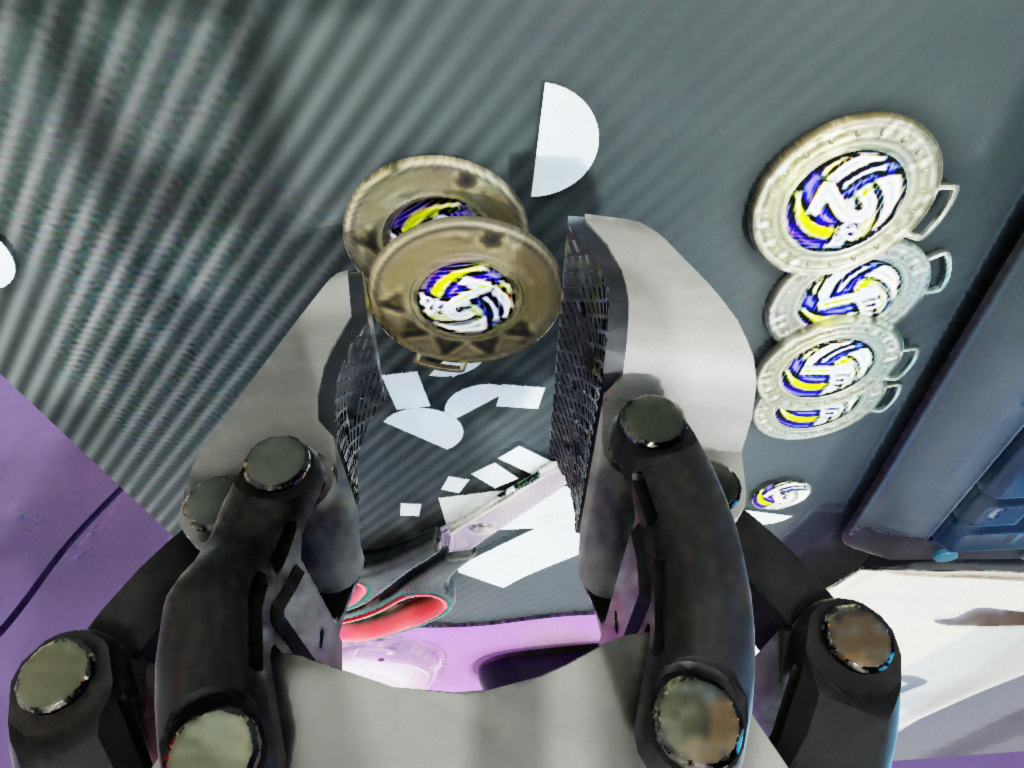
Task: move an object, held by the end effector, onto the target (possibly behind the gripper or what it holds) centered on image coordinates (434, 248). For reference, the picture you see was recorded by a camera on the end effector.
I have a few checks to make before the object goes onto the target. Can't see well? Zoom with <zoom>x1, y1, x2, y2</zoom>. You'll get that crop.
<zoom>230, 0, 670, 440</zoom>
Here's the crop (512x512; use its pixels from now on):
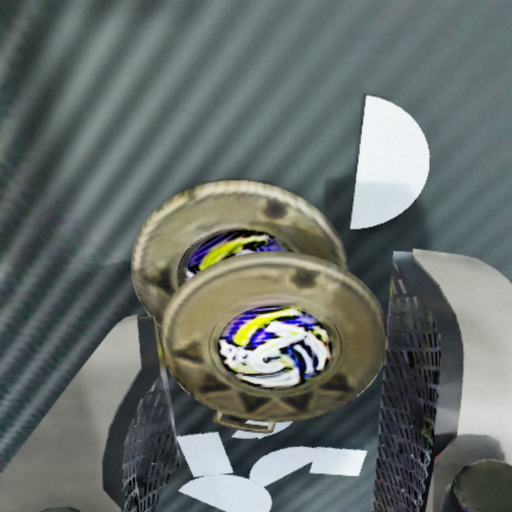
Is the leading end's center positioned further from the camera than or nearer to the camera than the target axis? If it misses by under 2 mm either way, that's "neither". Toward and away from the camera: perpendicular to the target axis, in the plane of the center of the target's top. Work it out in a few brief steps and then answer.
Leading end at (272, 348), target at (238, 289)
Gap along the axis ≈ 11.8 mm
Pushed straight on, it lands at (272, 302)
Its miss has a component of 12.5 px further from the camera
Scale that way ≈ 4.37 px/mm
Offset = 12.5 / 4.37 = 2.9 mm
So: Further
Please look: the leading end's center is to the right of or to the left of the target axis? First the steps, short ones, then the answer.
Leading end at (272, 348), target at (238, 289)
Gap along the axis ≈ 11.8 mm
Pushed straight on, it lands at (272, 302)
Its miss has a component of 34.1 px to the right
Scale that way ≈ 5.66 px/mm
Offset = 34.1 / 5.66 = 6.0 mm
So: Right
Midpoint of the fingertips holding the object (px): (274, 325)
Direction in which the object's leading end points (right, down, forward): [-0.05, -0.78, 0.63]
